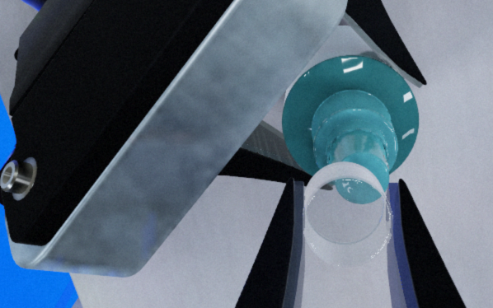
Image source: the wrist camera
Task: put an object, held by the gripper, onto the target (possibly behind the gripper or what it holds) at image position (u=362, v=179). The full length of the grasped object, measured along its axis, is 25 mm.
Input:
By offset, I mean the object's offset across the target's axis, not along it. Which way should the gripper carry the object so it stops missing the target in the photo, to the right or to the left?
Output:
It should carry it to the right.
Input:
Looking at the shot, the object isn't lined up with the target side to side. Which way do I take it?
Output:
Right
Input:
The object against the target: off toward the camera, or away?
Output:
away
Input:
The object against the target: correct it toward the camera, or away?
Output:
toward the camera
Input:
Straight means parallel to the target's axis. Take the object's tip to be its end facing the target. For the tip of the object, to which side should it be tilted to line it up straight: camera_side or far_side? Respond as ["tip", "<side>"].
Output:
["tip", "camera_side"]
